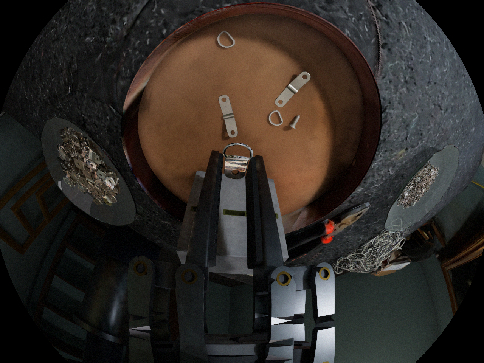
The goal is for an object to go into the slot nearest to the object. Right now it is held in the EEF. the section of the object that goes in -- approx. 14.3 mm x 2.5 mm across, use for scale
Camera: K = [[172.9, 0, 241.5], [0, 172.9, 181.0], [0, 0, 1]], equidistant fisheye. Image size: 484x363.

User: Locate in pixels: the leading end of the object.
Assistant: (233, 178)

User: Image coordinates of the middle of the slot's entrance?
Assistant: (235, 212)

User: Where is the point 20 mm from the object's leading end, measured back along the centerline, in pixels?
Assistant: (237, 156)

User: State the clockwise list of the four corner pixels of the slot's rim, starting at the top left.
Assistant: (225, 209), (245, 211), (245, 216), (225, 214)

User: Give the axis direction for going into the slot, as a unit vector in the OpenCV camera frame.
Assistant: [-0.14, 0.74, 0.65]

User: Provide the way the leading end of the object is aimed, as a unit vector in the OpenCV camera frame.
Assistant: [-0.14, 0.66, 0.74]

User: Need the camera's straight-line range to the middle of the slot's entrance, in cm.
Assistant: 14.0 cm

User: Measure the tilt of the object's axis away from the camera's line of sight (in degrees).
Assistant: 42

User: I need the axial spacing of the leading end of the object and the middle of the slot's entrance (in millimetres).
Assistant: 32.3

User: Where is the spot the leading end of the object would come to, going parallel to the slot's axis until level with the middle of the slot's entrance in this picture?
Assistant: (229, 208)

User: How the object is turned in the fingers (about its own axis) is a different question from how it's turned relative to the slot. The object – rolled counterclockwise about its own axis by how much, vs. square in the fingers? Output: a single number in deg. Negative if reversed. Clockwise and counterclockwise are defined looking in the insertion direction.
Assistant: -2

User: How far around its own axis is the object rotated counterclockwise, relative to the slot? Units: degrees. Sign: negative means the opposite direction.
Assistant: -1

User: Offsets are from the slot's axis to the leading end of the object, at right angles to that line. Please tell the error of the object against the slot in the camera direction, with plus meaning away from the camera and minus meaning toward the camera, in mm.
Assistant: +3.6 mm

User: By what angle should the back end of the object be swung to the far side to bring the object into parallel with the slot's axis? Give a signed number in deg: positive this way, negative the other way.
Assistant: 7
